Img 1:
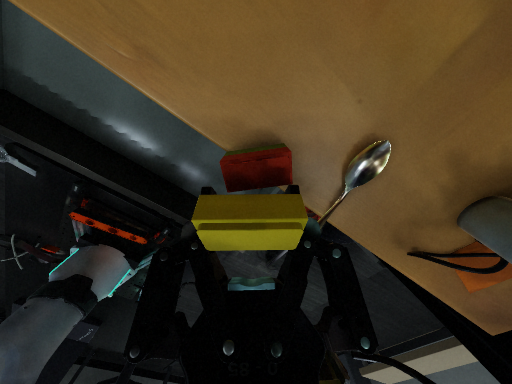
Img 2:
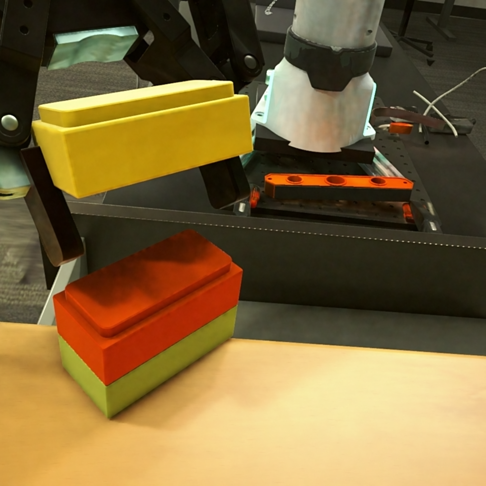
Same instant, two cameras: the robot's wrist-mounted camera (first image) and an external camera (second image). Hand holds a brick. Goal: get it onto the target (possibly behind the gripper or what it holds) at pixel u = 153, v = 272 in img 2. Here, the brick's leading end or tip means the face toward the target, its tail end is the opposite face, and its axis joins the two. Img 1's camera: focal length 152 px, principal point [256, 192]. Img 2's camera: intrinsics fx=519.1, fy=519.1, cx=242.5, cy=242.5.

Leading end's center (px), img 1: [251, 209]
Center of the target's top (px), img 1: [257, 175]
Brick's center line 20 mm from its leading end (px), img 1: [250, 235]
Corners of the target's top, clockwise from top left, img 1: [221, 165], [289, 155], [291, 184], [228, 192]
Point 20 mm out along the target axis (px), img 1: [257, 184]
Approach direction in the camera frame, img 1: [0.00, -0.46, 0.89]
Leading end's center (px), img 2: [151, 165]
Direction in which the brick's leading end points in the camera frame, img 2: [0.09, 0.92, 0.39]
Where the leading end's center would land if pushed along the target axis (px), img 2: [150, 252]
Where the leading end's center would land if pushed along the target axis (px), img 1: [252, 186]
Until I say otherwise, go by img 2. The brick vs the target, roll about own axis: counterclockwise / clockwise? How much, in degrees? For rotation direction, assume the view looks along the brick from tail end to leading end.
Clockwise, 8°
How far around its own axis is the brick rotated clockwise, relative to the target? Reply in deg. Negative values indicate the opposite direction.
8
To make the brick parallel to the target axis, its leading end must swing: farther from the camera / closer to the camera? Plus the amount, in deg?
Farther, 17°
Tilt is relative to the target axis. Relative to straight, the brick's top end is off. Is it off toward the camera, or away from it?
away
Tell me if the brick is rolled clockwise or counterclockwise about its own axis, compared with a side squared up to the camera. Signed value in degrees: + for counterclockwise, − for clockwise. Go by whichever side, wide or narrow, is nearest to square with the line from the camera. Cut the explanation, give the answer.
26
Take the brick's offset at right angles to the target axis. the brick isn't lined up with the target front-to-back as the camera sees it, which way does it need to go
forward, toward the camera
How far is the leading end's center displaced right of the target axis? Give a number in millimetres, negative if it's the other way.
-1
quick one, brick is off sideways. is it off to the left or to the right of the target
to the left
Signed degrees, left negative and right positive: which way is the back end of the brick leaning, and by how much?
-10°
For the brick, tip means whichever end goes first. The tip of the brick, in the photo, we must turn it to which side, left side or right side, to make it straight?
left
